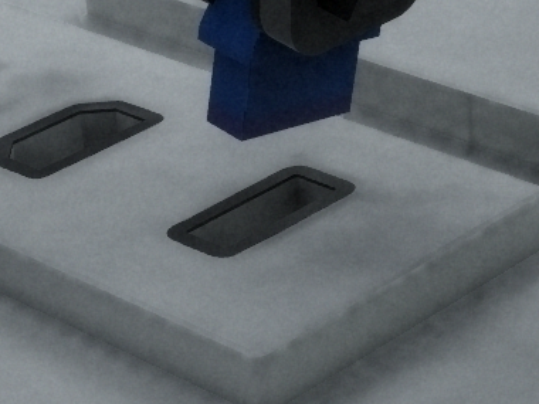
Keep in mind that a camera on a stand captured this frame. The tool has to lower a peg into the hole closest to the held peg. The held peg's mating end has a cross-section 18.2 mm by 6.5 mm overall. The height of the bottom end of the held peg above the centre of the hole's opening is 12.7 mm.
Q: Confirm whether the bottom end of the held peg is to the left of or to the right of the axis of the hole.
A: right
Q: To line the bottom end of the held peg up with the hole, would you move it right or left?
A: left
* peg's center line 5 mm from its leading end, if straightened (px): [275, 78]
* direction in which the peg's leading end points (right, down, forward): [-0.14, 0.90, 0.41]
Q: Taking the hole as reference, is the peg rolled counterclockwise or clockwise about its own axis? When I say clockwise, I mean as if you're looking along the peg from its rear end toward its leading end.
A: clockwise
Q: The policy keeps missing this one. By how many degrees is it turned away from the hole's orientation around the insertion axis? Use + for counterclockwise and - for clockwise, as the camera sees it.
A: -2°
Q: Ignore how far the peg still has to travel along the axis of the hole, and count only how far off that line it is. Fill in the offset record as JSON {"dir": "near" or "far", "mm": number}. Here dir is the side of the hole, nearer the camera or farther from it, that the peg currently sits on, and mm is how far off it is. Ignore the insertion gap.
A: {"dir": "near", "mm": 1}
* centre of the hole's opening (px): [261, 209]
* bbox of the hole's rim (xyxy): [183, 172, 338, 248]
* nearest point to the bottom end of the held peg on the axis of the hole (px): [252, 116]
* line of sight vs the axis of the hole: 63°
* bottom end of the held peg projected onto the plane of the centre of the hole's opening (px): [287, 210]
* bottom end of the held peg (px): [279, 116]
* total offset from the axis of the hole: 3 mm
